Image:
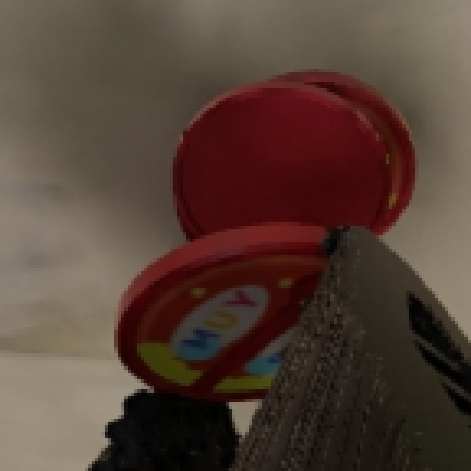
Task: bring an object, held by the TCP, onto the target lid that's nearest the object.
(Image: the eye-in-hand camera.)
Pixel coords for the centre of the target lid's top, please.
(282,195)
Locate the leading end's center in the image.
(260,319)
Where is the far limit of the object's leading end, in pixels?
(251,384)
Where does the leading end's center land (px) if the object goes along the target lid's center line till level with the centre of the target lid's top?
(272,202)
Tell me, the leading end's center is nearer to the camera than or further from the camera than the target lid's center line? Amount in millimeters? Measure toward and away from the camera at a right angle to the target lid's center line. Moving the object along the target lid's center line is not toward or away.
further, 2.4 mm
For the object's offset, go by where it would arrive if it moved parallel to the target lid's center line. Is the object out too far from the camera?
Yes
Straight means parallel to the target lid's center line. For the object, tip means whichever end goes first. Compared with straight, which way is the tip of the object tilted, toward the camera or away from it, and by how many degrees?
Toward the camera, 9.2°
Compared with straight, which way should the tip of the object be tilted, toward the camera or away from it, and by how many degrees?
Away from the camera, 9.2°
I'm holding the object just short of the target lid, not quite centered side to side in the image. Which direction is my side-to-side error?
Leftward.
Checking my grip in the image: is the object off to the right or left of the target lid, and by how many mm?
Left, 2.0 mm
